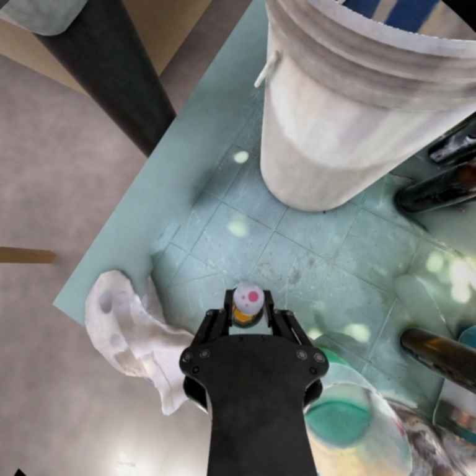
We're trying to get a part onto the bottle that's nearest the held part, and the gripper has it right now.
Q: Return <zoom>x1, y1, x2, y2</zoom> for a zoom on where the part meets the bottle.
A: <zoom>200, 230, 300, 330</zoom>
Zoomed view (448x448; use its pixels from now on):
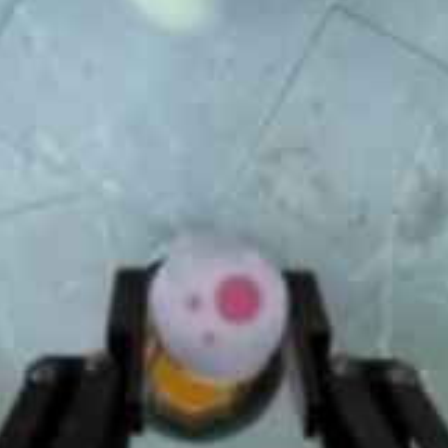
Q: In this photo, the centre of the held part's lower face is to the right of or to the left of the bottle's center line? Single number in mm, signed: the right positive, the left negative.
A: 5.0
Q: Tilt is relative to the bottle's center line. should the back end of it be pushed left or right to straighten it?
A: left
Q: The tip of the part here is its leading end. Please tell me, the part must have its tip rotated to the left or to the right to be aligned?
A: To the right.
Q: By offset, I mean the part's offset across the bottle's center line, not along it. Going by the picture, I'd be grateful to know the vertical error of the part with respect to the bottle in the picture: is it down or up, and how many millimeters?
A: Up, 18.4 mm
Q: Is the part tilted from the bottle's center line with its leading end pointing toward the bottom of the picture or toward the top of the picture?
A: Down
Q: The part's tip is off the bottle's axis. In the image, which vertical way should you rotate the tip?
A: Up
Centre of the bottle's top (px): [193, 383]
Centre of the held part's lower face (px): [214, 304]
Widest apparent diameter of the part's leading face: 137 px
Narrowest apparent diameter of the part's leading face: 129 px
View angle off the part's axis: 4.9 deg
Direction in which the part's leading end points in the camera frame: [-0.01, 0.27, 0.96]
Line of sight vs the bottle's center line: 14.5 deg
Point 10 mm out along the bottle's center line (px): [191, 396]
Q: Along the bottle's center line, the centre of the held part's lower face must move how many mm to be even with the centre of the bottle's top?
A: Hard to tell when looking along the axis: about 0 to 13 mm. A look from the side would settle it.
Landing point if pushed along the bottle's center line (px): [214, 300]
